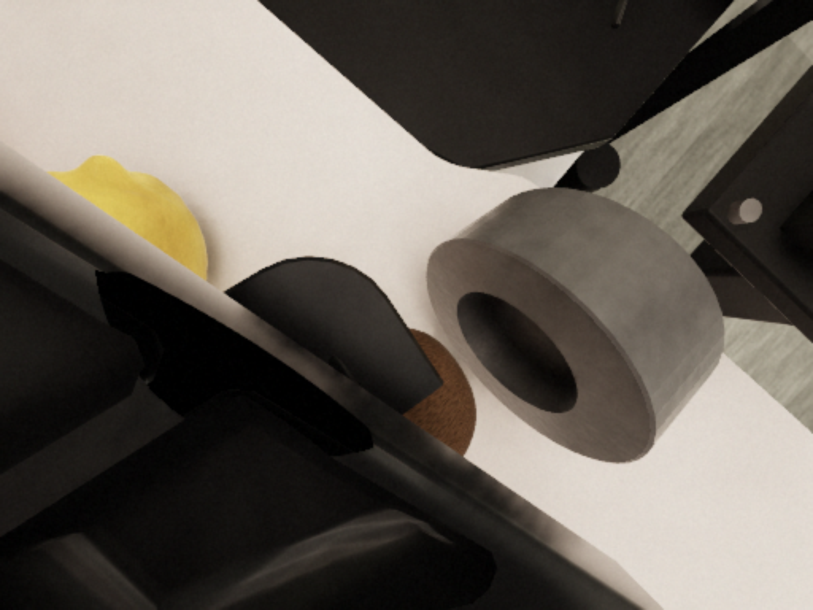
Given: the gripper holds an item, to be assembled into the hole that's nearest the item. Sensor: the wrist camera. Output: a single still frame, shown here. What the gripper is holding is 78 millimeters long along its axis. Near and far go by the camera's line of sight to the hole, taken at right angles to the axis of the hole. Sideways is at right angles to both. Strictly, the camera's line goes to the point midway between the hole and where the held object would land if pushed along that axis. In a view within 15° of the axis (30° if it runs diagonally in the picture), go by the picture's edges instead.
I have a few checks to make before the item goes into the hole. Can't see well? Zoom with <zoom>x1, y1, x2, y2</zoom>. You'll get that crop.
<zoom>340, 140, 680, 480</zoom>
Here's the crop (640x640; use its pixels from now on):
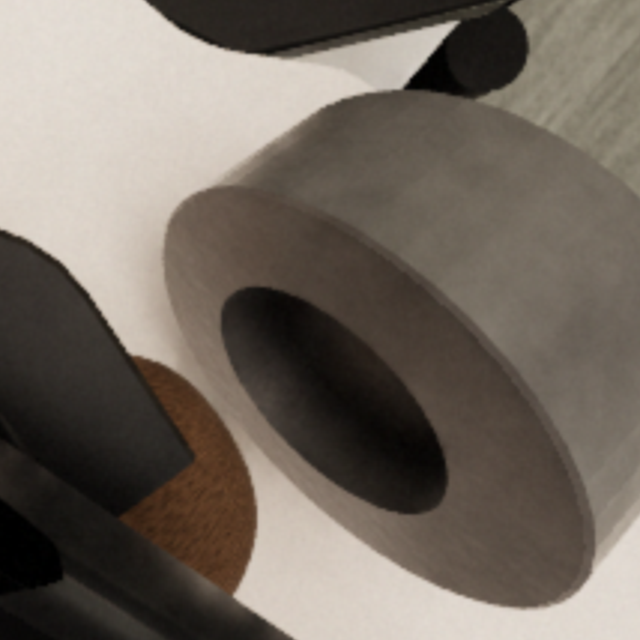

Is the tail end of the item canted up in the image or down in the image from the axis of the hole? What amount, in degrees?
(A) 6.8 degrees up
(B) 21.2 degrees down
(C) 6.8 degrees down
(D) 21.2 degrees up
A

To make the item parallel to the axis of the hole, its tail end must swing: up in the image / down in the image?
down

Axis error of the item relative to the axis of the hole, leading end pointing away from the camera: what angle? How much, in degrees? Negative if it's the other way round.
-5.8

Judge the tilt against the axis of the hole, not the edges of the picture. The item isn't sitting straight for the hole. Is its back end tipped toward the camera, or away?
Away

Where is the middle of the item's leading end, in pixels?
x=219, y=426

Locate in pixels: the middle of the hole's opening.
x=315, y=401

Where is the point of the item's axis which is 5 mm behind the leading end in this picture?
x=197, y=441

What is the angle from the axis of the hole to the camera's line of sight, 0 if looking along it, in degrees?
65.0 degrees

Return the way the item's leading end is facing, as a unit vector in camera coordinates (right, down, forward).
[0.85, -0.51, 0.15]

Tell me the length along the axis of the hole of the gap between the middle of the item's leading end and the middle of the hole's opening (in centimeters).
1.90 cm

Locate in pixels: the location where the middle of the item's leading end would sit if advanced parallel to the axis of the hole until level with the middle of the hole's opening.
x=292, y=365

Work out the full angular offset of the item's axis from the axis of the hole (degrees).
9.0 degrees

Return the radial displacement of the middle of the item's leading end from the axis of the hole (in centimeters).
0.85 cm
